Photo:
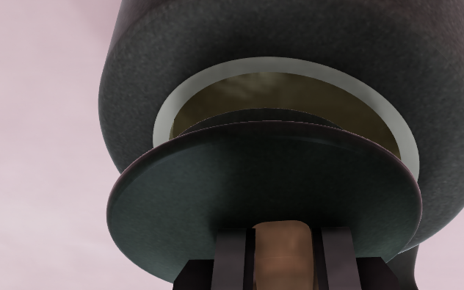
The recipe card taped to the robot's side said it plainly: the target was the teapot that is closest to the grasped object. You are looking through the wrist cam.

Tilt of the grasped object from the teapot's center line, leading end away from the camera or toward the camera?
toward
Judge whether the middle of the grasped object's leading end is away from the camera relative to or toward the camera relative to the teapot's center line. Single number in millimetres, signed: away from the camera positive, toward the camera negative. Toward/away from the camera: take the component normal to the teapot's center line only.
-4
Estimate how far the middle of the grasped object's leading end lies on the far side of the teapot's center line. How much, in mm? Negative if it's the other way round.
-4
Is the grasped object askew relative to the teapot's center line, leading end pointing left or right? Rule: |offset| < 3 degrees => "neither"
left
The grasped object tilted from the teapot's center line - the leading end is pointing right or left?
left
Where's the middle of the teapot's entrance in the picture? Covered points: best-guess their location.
x=282, y=165
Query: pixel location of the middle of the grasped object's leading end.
x=262, y=173
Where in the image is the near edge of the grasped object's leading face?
x=277, y=106
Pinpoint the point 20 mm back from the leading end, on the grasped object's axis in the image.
x=265, y=262
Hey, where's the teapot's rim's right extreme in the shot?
x=398, y=188
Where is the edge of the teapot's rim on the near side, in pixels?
x=301, y=75
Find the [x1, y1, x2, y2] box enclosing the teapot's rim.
[169, 73, 400, 238]
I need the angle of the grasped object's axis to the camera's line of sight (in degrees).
55 degrees
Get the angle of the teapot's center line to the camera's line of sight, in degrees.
47 degrees
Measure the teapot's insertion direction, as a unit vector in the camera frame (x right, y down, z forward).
[0.17, -0.66, 0.73]
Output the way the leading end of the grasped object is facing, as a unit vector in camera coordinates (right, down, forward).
[-0.02, -0.76, 0.65]
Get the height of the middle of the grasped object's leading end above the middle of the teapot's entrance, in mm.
7 mm
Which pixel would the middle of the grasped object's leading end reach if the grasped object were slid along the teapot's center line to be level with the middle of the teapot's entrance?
x=267, y=149
